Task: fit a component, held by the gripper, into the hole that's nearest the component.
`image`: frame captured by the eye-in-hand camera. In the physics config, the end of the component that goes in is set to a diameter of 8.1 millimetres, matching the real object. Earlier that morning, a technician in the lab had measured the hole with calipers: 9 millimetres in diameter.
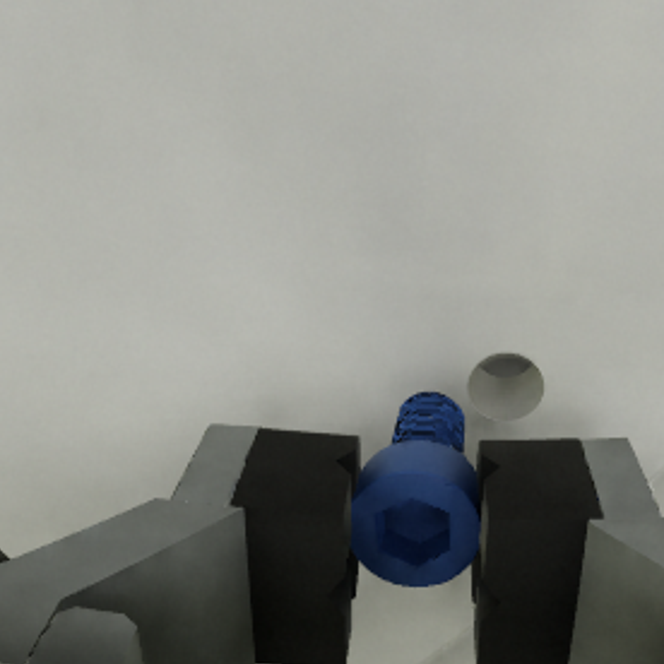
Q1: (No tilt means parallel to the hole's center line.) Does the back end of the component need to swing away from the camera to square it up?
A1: Yes
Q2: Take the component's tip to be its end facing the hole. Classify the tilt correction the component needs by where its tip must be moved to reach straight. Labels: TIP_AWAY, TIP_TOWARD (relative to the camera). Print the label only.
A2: TIP_TOWARD
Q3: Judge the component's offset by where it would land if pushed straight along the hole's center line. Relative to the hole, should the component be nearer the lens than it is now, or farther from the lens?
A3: Nearer
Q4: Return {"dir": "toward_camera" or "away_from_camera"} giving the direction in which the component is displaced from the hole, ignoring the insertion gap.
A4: {"dir": "away_from_camera"}
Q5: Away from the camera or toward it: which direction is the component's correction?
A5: Toward the camera.
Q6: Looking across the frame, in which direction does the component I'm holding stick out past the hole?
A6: To the left.
